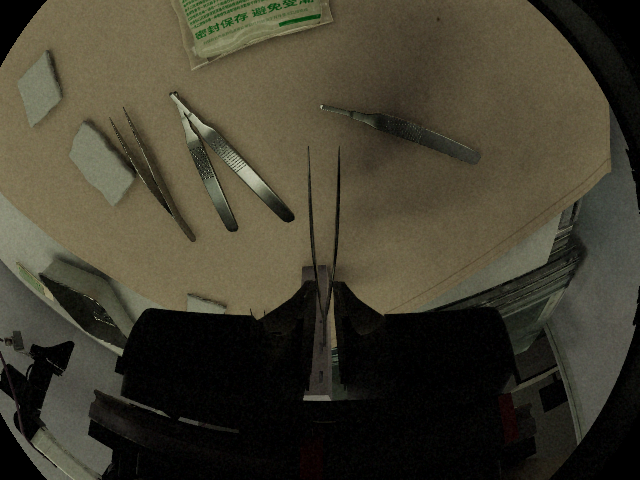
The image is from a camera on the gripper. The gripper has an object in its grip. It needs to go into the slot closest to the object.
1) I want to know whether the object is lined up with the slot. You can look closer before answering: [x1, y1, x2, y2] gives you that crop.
[270, 290, 370, 390]
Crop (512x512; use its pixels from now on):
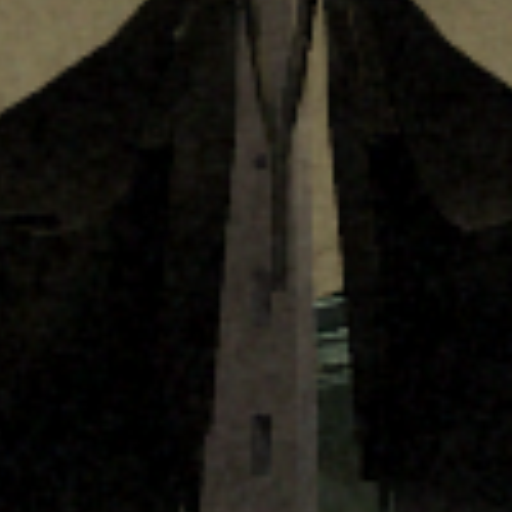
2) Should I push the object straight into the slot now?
No. Swing the object's tail end 9° left and 8° toward the camera, pivoting on its leading end. Move the object 3 mm left and 3 mm away from the camera. Then push it straight in.
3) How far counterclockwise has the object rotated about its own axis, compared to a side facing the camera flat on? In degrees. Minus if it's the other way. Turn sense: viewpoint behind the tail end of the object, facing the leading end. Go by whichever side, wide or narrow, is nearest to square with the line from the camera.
1
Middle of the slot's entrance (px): (261, 297)
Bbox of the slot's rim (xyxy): [252, 268, 270, 327]
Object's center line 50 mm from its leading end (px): (277, 49)
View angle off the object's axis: 32°
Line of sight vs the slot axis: 23°
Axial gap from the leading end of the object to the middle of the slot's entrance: 10 mm
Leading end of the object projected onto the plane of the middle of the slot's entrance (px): (285, 306)
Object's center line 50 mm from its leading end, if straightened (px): (229, 112)
